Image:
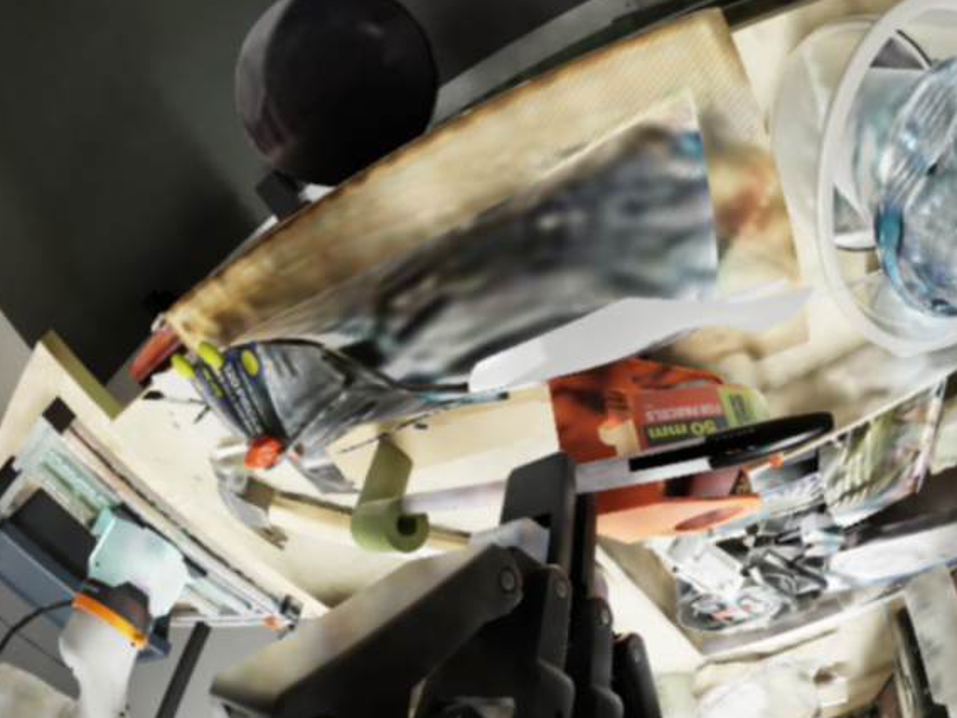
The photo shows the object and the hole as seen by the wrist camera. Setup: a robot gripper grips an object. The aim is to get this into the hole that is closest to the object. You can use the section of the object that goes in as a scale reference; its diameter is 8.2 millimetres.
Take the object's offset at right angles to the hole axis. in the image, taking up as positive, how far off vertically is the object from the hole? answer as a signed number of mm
+9 mm

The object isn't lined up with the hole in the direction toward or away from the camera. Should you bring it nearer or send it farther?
Nearer
